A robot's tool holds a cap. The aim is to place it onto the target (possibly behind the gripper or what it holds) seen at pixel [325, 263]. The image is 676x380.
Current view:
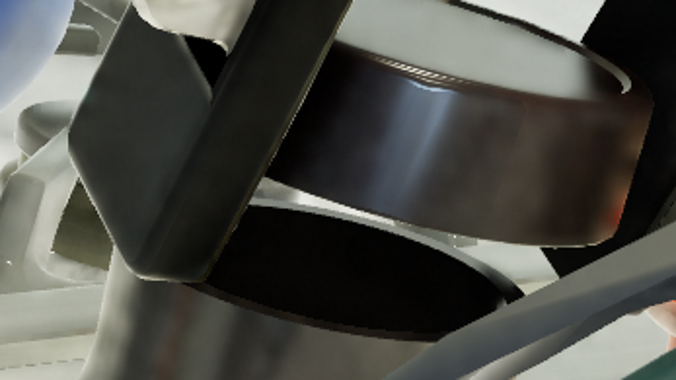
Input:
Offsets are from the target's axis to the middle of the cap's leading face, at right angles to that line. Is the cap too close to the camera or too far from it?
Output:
Too far
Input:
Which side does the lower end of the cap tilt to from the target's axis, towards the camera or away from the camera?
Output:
towards
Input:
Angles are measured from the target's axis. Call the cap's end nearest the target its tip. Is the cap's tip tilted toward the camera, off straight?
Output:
Yes.
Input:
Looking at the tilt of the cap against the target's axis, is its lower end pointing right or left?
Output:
left
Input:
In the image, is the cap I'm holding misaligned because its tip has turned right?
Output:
No
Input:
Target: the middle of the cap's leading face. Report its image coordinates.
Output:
[389, 165]
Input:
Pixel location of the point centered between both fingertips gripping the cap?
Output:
[348, 255]
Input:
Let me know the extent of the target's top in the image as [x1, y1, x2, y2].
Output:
[115, 193, 531, 340]
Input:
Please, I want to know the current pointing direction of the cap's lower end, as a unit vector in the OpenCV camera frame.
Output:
[-0.26, 0.94, 0.22]
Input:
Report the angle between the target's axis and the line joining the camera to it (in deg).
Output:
74°
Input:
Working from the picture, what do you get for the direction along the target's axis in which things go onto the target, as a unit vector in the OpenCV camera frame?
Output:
[-0.20, 0.95, 0.26]
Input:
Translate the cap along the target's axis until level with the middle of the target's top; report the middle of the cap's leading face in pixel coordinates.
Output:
[369, 258]
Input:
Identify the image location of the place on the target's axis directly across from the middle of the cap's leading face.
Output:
[345, 170]
